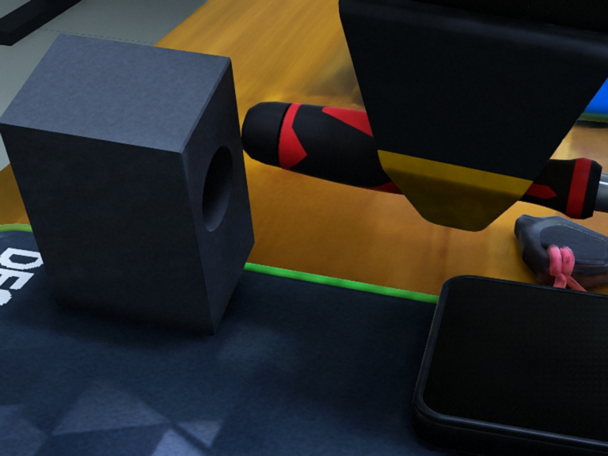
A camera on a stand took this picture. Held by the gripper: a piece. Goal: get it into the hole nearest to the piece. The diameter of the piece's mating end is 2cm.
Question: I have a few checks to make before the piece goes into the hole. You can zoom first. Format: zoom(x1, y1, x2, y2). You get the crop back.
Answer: zoom(110, 0, 450, 340)
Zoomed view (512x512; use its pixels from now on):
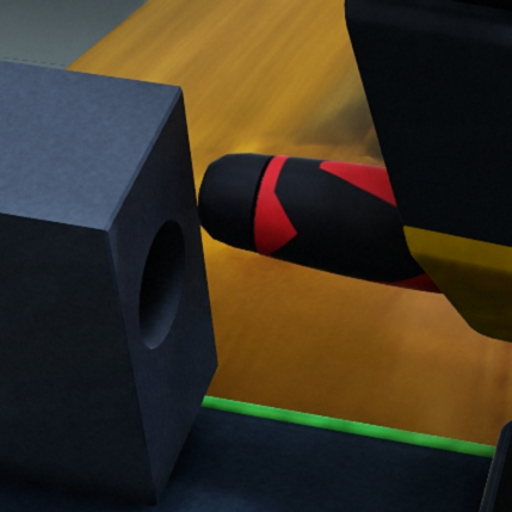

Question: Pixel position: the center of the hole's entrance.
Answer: (162, 284)

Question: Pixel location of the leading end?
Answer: (202, 192)

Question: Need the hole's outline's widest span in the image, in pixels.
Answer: 131 px

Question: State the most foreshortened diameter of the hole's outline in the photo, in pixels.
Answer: 41 px

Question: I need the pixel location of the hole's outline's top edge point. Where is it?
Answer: (173, 219)

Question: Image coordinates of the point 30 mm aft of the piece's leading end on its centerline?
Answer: (362, 222)

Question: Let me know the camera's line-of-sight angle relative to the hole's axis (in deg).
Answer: 71.8°

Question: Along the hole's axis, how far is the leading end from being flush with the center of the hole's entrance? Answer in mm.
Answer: 5.2 mm

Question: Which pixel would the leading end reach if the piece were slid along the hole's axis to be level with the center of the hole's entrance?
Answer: (174, 188)

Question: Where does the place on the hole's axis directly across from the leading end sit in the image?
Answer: (189, 288)

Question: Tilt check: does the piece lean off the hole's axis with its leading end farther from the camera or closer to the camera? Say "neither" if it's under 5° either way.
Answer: neither

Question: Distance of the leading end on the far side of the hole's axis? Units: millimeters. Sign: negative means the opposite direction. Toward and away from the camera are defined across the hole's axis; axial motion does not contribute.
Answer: -1.8

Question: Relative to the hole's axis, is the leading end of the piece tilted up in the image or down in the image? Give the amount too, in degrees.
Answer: Up, 1.5°
